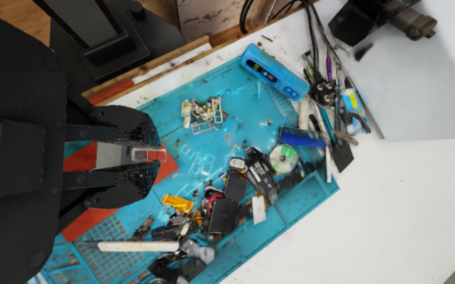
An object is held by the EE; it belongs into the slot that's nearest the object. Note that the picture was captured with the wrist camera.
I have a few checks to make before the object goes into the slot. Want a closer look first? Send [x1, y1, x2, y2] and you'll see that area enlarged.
[90, 90, 190, 190]
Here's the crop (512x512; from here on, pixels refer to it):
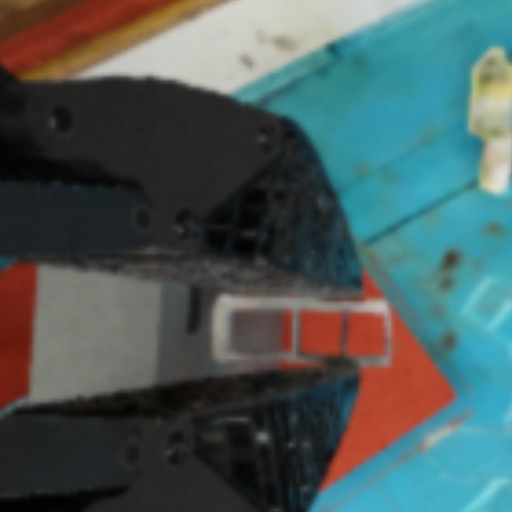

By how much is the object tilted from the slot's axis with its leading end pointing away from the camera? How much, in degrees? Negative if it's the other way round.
5

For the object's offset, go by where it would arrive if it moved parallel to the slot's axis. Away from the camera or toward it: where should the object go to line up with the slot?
Away from it

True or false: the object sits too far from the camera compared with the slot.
False
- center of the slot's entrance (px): x=195, y=292
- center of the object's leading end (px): x=214, y=327
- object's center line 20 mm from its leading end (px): x=311, y=331
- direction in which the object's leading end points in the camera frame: [-1.00, -0.04, -0.07]
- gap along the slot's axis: 7.6 mm
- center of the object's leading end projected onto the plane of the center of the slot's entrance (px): x=175, y=326
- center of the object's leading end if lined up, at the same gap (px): x=232, y=293
